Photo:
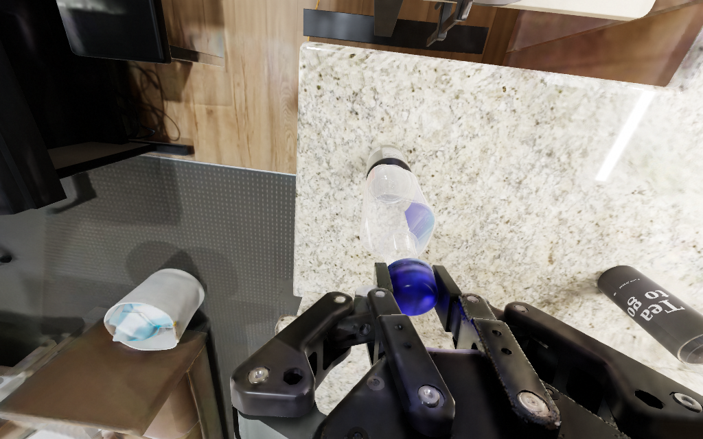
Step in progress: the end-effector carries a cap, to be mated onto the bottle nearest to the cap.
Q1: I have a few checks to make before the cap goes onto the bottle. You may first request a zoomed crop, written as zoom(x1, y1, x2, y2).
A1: zoom(350, 210, 480, 340)
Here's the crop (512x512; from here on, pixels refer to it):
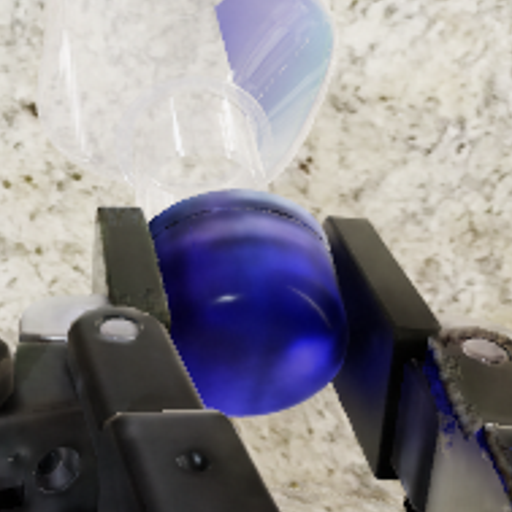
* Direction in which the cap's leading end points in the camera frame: [0.04, -0.57, 0.82]

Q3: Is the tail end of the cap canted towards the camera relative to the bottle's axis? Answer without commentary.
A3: No

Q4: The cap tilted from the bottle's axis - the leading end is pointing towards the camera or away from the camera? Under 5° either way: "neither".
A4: Towards
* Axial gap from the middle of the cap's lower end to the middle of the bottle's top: 34.1 mm
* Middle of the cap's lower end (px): (228, 259)
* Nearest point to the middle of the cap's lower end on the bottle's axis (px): (222, 322)

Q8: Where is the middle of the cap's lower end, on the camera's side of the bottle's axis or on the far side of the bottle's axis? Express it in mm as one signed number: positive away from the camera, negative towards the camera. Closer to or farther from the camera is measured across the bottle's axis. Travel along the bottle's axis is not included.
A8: -12.4

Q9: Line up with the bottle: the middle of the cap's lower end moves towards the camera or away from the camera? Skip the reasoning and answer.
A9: Away
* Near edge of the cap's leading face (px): (216, 188)
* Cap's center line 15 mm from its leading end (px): (242, 335)
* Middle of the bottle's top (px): (202, 201)
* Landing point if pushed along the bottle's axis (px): (206, 145)
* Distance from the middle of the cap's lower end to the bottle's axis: 12.7 mm
